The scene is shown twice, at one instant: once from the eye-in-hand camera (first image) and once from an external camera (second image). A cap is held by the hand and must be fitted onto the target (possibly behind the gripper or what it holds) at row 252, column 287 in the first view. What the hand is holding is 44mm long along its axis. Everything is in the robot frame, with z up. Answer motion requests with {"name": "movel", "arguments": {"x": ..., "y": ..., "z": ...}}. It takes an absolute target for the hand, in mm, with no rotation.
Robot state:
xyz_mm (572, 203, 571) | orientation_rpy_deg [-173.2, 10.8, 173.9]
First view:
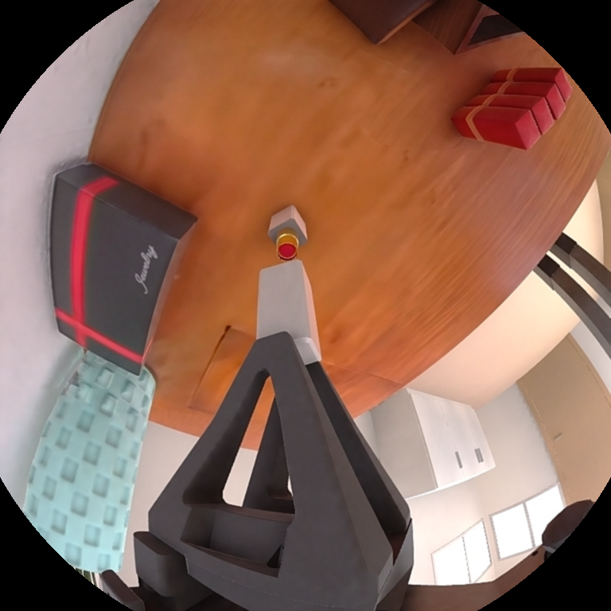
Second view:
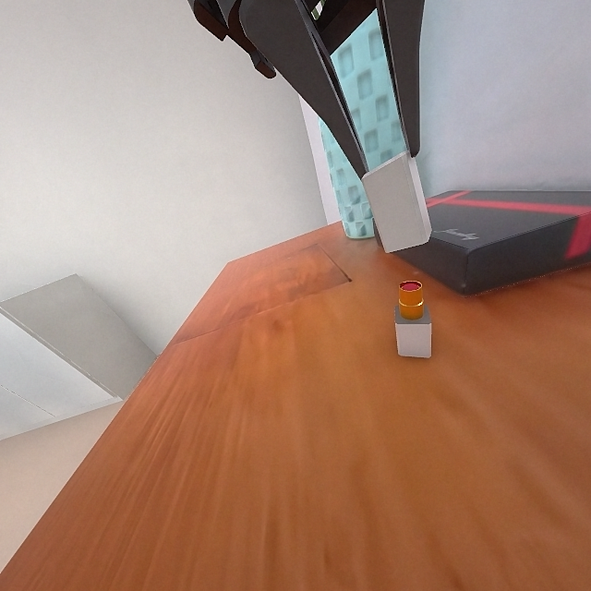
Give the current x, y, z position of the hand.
(572, 203, 571)
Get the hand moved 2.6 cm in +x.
{"name": "movel", "arguments": {"x": 598, "y": 203, "z": 571}}
